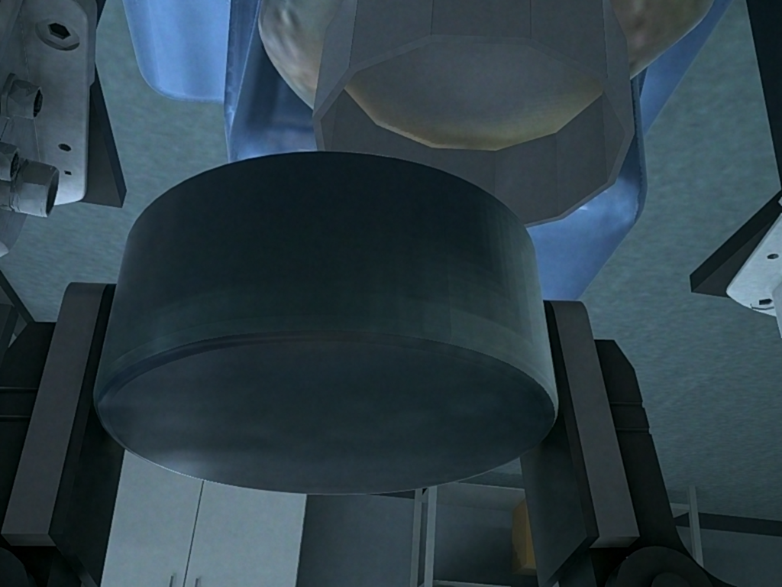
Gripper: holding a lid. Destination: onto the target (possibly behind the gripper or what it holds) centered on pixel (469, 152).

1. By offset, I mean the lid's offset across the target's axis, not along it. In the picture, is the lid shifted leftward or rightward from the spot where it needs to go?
It's shifted leftward.

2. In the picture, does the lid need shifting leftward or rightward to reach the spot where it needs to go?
It needs shifting rightward.

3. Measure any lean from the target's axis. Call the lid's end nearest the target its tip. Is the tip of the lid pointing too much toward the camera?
No

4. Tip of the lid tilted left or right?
Left

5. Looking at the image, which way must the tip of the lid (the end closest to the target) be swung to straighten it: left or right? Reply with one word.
right

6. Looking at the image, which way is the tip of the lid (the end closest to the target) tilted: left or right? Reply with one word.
left

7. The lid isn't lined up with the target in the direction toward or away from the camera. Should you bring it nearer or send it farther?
Farther
